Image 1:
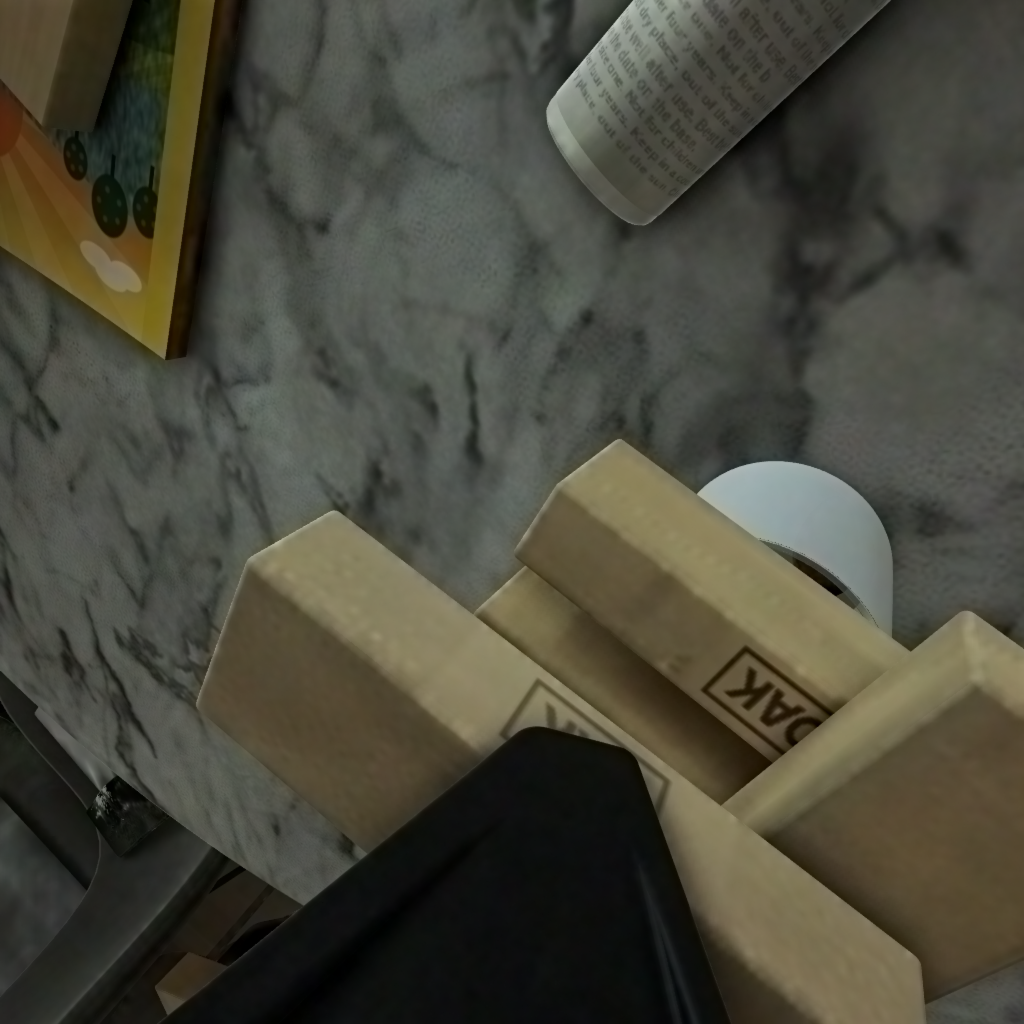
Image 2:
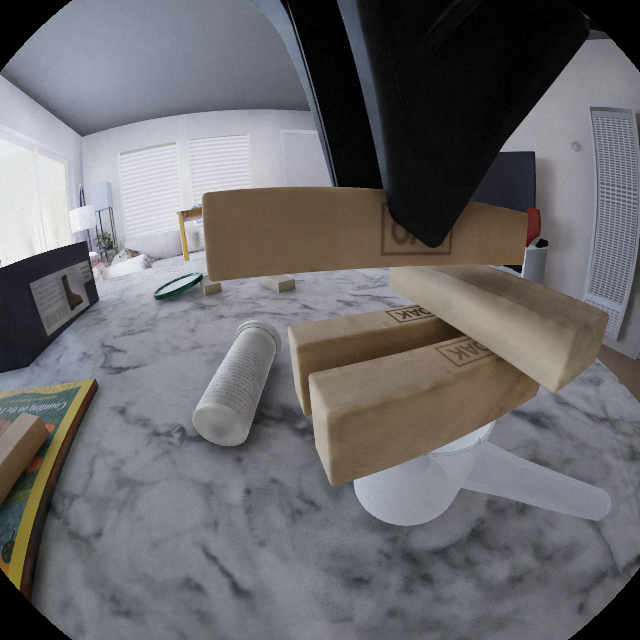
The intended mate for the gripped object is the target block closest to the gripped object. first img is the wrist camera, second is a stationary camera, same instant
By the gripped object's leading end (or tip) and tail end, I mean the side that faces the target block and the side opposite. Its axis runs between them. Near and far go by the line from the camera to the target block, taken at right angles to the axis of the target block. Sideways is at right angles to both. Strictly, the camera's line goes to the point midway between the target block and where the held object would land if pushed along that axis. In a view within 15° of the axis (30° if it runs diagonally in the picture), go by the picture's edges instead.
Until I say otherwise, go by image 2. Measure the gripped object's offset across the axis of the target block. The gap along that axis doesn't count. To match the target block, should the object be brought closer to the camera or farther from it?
Farther
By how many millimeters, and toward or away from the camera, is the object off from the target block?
10.8 mm toward the camera.
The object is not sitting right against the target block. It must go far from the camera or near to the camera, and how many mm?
Far from the camera, by 10.8 mm.
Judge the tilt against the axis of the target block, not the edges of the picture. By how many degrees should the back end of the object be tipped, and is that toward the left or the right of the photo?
2°, toward the left.
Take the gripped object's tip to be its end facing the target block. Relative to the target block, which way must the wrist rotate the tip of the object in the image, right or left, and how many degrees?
Right, 2 degrees
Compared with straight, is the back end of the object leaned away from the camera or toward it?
Away from the camera
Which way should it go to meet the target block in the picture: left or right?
Left
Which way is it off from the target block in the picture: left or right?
Right
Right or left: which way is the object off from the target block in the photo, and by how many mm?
Right, 5.6 mm
